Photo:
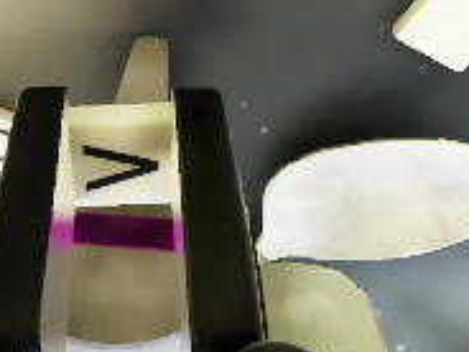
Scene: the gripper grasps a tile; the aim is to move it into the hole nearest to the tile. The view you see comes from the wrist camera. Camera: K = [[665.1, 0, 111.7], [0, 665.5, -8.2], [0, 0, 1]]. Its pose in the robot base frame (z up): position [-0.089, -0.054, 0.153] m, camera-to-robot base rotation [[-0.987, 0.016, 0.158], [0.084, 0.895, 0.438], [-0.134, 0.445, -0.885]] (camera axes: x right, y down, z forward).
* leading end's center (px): (122, 196)
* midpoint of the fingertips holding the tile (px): (120, 132)
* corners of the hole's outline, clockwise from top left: (61, 212), (184, 221), (182, 250), (54, 240)
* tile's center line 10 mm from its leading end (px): (120, 153)
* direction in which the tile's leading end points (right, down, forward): [0.03, 0.82, 0.57]
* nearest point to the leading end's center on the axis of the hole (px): (118, 198)

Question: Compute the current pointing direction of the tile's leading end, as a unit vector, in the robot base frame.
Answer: [0.07, 0.99, -0.14]

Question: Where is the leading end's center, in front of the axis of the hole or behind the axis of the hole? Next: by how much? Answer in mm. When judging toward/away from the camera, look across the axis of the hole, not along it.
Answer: behind, 0.4 mm

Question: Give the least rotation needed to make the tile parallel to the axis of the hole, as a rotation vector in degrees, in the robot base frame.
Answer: [8, 0, 1]

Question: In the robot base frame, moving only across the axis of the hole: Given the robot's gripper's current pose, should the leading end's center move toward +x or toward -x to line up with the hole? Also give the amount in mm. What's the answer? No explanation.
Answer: +x, 0.5 mm

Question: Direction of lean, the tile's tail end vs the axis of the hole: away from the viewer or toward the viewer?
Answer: toward

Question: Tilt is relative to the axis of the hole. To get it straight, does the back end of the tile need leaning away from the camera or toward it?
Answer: Away from the camera

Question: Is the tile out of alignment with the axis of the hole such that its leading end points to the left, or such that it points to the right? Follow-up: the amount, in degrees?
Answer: left, 0.1°

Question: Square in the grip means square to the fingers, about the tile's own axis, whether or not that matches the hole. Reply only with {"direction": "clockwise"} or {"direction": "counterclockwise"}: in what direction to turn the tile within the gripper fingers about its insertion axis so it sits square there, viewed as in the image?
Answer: {"direction": "clockwise"}

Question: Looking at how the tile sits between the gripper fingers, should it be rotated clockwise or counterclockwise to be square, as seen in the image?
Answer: Clockwise

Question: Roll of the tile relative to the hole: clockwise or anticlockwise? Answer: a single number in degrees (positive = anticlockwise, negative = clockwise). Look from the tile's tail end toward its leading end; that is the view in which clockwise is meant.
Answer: 9.0

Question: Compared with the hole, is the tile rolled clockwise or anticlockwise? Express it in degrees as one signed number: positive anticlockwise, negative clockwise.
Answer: 9.0
